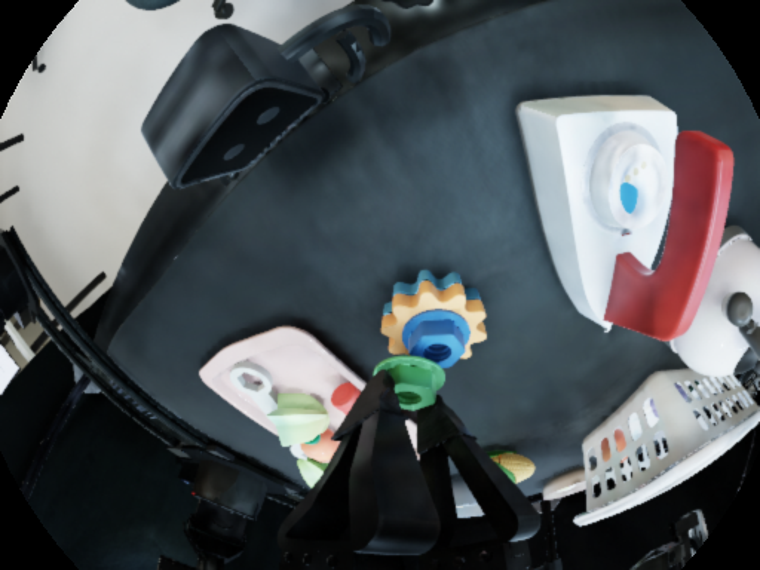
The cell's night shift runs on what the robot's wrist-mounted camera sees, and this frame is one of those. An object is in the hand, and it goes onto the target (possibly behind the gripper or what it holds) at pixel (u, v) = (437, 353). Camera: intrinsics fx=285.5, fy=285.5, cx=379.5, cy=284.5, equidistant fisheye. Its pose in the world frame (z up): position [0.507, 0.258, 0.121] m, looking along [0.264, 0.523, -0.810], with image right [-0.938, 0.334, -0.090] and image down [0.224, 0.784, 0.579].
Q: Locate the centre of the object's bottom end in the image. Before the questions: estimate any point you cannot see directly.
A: [409, 375]

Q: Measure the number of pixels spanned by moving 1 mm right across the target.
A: 2.1

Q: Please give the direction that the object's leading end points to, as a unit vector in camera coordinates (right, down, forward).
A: [0.13, -0.64, 0.76]

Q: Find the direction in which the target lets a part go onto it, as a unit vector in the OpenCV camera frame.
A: [0.09, -0.58, 0.81]

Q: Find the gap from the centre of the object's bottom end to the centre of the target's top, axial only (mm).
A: 6 mm

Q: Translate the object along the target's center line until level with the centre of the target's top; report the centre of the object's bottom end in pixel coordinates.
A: [409, 366]

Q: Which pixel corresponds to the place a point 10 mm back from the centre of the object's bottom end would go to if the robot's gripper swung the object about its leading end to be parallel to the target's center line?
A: [408, 393]

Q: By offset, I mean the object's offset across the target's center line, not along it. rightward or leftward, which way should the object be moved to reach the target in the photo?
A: rightward

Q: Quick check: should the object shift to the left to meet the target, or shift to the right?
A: It should shift to the right.

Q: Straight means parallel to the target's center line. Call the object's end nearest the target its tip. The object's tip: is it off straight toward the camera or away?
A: Toward, by 4°.

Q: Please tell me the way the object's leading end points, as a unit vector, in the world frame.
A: [-0.06, -0.06, -1.00]

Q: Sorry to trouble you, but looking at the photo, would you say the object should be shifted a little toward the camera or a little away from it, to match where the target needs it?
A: toward

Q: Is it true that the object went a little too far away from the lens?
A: Yes

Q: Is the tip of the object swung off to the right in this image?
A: Yes.

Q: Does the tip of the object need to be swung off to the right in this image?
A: No.

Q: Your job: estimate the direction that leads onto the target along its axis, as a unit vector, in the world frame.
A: [0.00, 0.00, -1.00]

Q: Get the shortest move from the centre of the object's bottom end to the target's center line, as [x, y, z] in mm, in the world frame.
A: [-15.4, -6.0, 0.0]

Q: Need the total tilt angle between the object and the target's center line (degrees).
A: 5°
